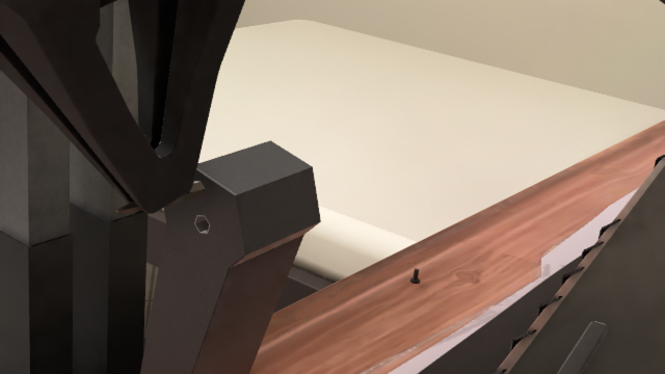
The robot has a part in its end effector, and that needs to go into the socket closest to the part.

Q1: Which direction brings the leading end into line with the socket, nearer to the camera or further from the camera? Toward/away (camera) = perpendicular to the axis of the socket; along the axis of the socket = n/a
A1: further
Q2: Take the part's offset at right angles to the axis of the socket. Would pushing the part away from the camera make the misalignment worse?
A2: No
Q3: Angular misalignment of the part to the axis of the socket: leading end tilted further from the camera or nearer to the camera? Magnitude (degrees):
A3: nearer, 0.4°
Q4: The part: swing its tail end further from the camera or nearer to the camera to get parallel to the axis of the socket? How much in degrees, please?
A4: nearer, 0.4°
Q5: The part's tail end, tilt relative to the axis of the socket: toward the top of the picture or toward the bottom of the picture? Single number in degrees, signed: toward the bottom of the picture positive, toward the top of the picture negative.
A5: -2.6
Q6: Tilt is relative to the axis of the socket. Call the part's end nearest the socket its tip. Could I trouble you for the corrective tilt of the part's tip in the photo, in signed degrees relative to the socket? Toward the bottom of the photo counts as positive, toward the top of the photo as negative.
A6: -2.6°
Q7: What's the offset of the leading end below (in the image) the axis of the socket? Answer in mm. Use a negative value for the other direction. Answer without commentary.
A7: -9.3
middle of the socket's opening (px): (202, 224)
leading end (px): (199, 188)
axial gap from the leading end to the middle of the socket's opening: 3.0 mm
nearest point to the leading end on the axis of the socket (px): (194, 227)
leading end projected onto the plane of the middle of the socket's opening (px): (207, 185)
